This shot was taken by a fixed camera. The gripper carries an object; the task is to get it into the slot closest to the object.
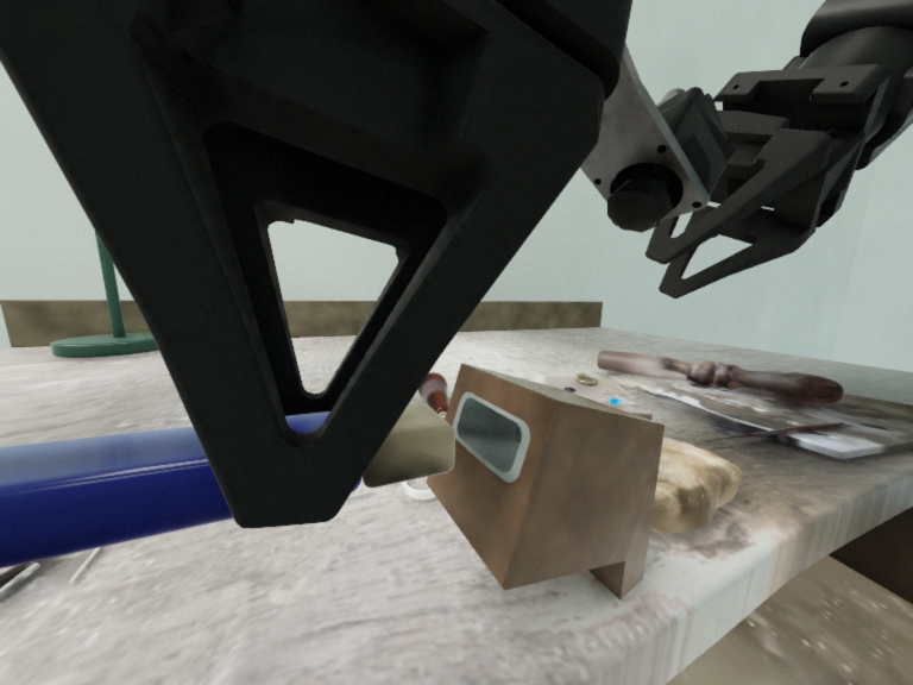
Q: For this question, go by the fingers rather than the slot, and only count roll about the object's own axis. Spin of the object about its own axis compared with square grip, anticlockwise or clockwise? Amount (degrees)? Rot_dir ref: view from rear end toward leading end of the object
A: 1° anticlockwise

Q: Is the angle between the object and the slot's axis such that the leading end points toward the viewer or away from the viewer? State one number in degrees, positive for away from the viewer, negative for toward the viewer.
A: -12

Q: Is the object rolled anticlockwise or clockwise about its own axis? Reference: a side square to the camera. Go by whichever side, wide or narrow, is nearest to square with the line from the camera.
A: clockwise

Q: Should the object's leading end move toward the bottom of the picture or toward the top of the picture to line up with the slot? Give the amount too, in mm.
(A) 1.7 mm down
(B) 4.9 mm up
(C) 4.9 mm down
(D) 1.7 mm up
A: D

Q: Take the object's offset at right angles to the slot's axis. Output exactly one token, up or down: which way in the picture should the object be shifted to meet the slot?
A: up

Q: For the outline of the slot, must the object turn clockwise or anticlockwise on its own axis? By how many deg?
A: 4° clockwise

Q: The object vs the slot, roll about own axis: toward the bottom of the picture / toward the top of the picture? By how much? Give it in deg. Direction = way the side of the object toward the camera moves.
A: 4° up

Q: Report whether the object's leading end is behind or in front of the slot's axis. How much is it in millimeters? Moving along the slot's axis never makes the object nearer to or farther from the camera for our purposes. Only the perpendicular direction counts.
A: 2.8 mm behind

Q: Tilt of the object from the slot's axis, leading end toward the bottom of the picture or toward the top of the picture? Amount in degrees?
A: 13° up

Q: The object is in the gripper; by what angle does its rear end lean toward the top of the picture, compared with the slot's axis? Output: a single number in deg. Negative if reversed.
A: -13

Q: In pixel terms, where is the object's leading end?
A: (439, 433)

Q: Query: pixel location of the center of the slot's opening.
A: (484, 431)

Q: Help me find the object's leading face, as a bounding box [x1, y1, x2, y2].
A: [426, 402, 457, 469]

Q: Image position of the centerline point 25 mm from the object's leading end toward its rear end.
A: (329, 449)

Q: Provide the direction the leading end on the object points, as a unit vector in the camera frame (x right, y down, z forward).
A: [0.92, -0.02, 0.38]

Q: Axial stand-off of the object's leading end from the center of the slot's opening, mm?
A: 11.9 mm

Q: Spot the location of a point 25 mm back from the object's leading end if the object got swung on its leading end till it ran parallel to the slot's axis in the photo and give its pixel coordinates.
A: (335, 421)

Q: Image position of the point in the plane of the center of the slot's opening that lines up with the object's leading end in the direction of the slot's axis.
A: (477, 437)
